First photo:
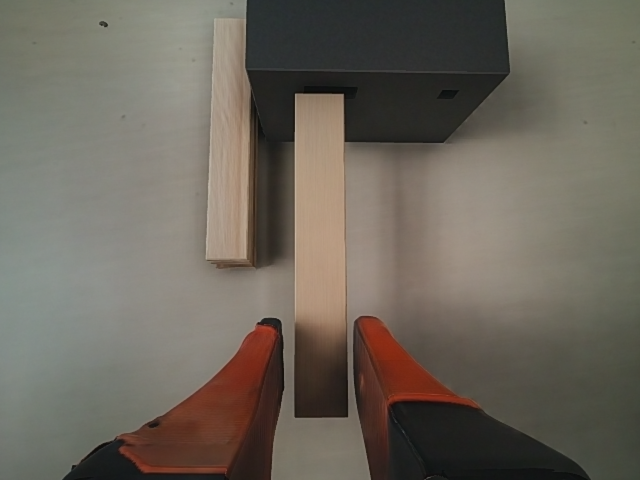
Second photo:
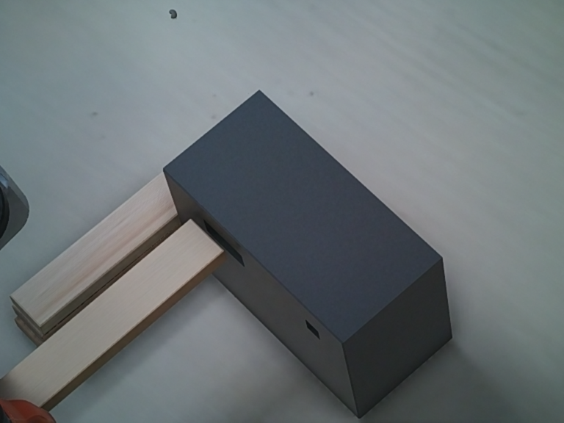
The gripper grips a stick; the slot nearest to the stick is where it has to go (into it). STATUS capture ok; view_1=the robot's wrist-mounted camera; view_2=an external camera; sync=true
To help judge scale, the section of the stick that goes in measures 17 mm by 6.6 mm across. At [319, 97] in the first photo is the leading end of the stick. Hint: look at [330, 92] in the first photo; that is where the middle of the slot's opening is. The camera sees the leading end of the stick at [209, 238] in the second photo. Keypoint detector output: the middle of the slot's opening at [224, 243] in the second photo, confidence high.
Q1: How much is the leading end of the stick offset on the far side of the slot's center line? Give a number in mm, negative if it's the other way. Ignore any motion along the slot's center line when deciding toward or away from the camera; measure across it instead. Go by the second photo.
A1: 0
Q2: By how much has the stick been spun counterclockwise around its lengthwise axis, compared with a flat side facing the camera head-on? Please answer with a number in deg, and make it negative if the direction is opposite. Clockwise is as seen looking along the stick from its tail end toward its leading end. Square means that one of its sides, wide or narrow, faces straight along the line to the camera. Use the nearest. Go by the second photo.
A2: 28
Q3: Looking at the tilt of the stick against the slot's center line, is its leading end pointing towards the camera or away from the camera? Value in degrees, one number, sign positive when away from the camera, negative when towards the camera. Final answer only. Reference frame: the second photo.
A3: -1
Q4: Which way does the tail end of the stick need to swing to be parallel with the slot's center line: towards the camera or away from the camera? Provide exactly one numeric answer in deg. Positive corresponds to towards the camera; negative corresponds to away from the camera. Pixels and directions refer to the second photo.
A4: 1
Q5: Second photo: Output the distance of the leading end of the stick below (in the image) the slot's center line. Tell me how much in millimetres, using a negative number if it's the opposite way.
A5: -4
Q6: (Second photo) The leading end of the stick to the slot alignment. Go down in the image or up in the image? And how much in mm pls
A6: 4 mm down
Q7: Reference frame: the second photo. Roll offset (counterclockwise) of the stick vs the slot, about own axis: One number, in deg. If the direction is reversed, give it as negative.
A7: 1
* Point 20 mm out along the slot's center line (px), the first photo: [330, 146]
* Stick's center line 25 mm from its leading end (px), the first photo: [319, 166]
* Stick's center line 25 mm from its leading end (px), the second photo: [150, 288]
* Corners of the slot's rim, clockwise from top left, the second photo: [203, 218], [241, 256], [245, 268], [207, 231]
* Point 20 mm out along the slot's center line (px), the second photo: [176, 282]
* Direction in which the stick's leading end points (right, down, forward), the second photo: [0.74, -0.63, 0.22]
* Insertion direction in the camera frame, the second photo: [0.75, -0.62, 0.24]
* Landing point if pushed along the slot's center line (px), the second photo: [215, 233]
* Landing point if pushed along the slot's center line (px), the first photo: [319, 90]
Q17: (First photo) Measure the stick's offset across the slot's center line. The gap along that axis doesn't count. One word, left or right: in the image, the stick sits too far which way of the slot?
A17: left
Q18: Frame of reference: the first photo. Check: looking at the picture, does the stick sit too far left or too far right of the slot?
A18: Too far left
